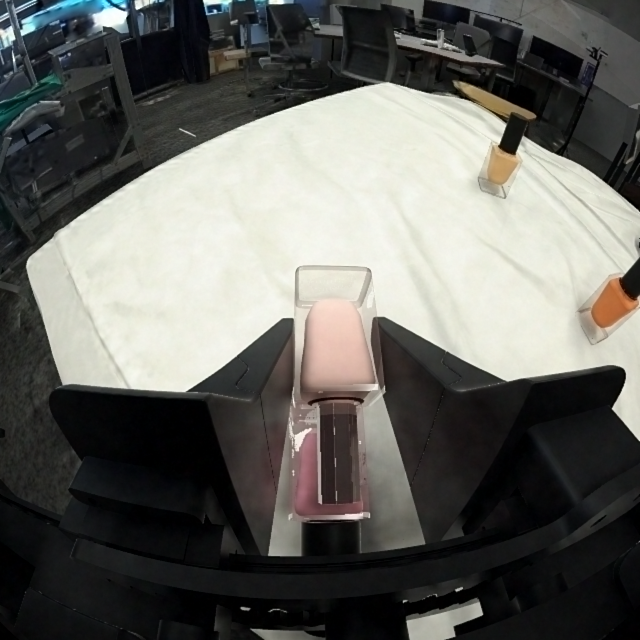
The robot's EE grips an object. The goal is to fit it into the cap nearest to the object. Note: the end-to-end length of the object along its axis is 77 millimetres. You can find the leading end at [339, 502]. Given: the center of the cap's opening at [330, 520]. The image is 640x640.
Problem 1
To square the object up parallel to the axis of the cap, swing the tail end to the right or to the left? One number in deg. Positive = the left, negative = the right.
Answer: 0

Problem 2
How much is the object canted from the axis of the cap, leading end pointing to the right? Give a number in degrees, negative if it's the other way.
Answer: 0

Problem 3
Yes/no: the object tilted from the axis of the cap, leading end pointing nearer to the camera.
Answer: No

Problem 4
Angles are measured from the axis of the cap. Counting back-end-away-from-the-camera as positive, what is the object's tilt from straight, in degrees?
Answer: -7 degrees

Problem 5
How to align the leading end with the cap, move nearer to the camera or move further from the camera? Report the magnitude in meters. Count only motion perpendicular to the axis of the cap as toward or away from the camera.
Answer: Hard to tell from this view: somewhere between 0.0100 m nearer and 0.0130 m further. I'd look again from closer, or from another side.

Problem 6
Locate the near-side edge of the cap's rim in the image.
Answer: [330, 522]

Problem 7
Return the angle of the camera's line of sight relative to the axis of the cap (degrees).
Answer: 87

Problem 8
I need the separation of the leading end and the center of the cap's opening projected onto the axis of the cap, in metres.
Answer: 0.0056

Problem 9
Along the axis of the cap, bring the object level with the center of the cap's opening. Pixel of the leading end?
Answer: [339, 519]

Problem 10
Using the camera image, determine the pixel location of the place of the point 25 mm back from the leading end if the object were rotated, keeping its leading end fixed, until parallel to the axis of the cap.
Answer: [337, 426]

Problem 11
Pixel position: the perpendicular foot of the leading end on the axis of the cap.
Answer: [330, 502]
